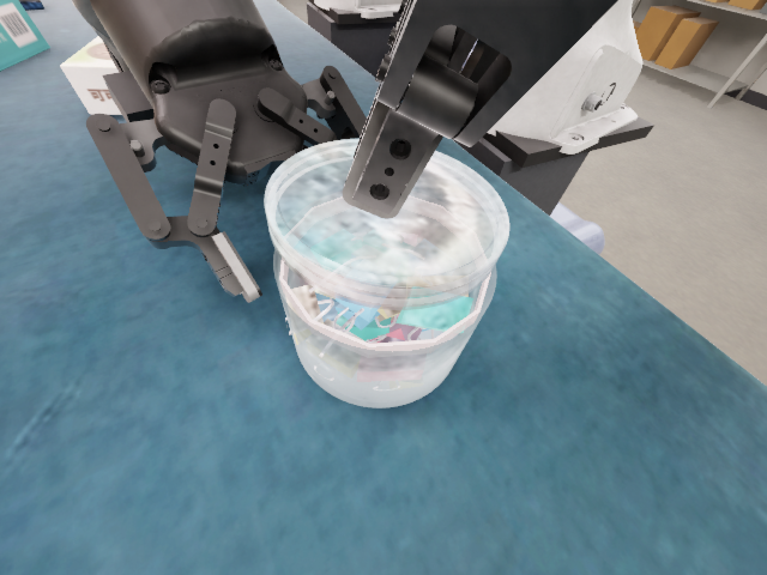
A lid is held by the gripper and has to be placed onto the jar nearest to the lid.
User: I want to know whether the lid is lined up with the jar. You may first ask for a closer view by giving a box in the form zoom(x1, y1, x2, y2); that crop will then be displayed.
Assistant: zoom(200, 140, 590, 530)
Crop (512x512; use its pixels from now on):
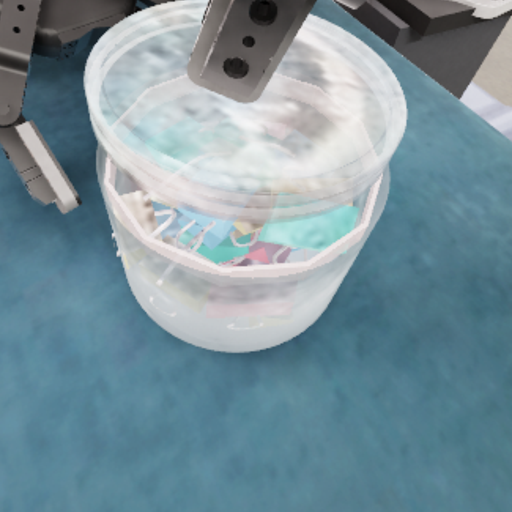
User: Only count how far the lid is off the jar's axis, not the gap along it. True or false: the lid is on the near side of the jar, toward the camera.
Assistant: False
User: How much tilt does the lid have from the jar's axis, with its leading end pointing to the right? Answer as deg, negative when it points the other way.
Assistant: -2
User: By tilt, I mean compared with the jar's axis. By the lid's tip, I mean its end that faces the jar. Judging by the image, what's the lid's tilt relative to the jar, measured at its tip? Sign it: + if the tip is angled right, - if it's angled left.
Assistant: -2°
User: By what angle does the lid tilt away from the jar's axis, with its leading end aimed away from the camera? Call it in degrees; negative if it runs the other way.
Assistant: -2
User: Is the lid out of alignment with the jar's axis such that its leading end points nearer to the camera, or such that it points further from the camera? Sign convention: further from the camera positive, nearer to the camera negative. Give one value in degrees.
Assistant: -2
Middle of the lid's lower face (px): (245, 103)
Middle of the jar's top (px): (245, 149)
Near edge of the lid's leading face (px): (231, 221)
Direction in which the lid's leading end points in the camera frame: [-0.12, 0.64, 0.76]
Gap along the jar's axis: 8.9 mm
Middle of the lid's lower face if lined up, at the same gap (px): (247, 130)
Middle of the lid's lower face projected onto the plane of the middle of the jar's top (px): (243, 122)
